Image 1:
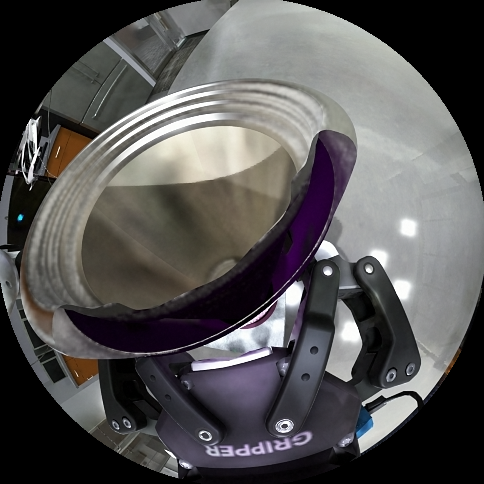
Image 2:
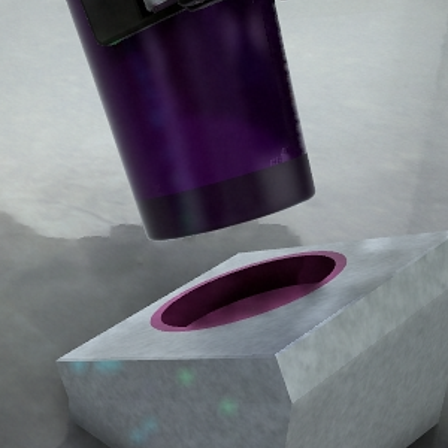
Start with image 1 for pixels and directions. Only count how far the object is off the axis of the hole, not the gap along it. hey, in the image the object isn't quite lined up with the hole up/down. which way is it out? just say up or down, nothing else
down

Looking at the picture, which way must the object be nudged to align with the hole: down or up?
Up

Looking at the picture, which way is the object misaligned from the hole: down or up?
Down

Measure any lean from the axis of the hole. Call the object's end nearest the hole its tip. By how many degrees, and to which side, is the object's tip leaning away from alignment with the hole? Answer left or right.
7 degrees, left

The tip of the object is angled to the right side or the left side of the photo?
It is angled to the left side.

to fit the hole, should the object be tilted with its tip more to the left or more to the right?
right

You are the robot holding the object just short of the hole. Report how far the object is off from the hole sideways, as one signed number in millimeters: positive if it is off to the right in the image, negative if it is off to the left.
+2.7 mm

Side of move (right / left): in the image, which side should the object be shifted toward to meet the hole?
Left
